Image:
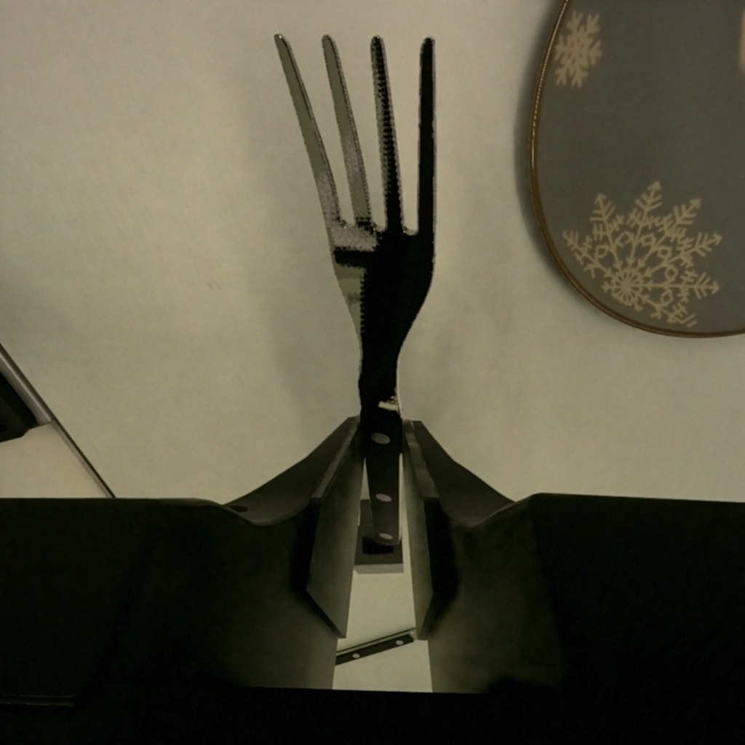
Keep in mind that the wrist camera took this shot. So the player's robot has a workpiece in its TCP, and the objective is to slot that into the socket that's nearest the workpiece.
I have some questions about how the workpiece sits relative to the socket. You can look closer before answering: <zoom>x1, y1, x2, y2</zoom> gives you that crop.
<zoom>340, 480, 450, 590</zoom>
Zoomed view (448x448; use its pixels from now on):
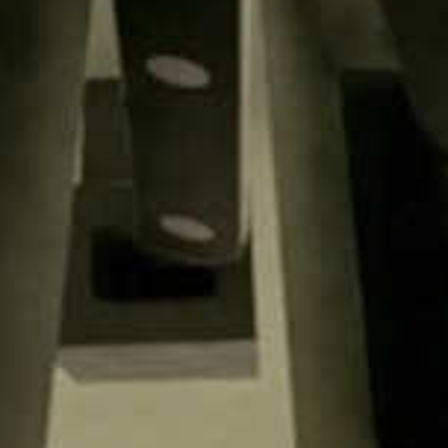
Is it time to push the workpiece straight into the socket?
Not yet. Tilt the workpiece's tail end 10° down in the image, pivoting on its leading end. Roll it 15° counterclockwise, as seen from its tail end. Move the workpiece 6.1 mm left. Then slide it straight in.
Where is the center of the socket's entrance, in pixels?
(152, 261)
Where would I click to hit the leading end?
(193, 239)
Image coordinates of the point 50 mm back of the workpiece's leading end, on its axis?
(186, 79)
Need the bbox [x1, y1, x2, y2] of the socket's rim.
[89, 222, 217, 301]
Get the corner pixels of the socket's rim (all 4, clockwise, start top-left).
(89, 227), (214, 222), (217, 297), (90, 301)
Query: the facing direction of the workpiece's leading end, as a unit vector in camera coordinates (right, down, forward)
[0.04, 0.63, 0.78]
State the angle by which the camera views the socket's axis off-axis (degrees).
8°
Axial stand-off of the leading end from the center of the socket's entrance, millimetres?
Can't tell exactly when looking along the axis: roughly 6 to 32 mm. A look from the side would help.
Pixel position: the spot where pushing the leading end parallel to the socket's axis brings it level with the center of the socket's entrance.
(198, 257)
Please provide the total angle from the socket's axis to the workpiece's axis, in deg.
10°
